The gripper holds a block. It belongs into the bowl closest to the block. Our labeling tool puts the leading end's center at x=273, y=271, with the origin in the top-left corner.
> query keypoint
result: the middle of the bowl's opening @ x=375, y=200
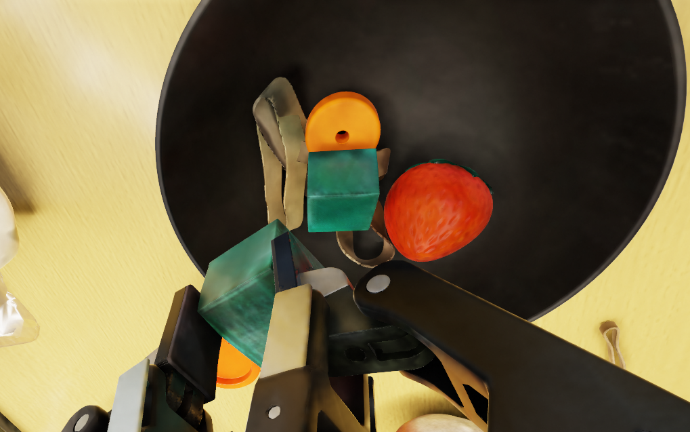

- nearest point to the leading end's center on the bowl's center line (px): x=376, y=215
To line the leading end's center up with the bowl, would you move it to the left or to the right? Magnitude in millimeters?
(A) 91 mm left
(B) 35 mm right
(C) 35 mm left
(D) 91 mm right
B
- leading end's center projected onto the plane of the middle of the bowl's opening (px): x=277, y=256
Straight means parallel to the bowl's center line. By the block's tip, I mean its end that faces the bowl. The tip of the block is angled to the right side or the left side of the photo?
It is angled to the left side.
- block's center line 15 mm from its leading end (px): x=271, y=296
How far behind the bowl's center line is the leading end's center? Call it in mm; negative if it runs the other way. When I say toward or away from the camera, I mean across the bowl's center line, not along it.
+31
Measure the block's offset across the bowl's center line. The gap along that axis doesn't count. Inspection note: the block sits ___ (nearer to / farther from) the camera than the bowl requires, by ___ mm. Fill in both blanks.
Farther from, 31 mm
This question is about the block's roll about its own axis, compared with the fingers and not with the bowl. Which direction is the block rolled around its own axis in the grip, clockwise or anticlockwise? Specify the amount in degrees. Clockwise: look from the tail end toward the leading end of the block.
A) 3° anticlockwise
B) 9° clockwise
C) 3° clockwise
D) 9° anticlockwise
D
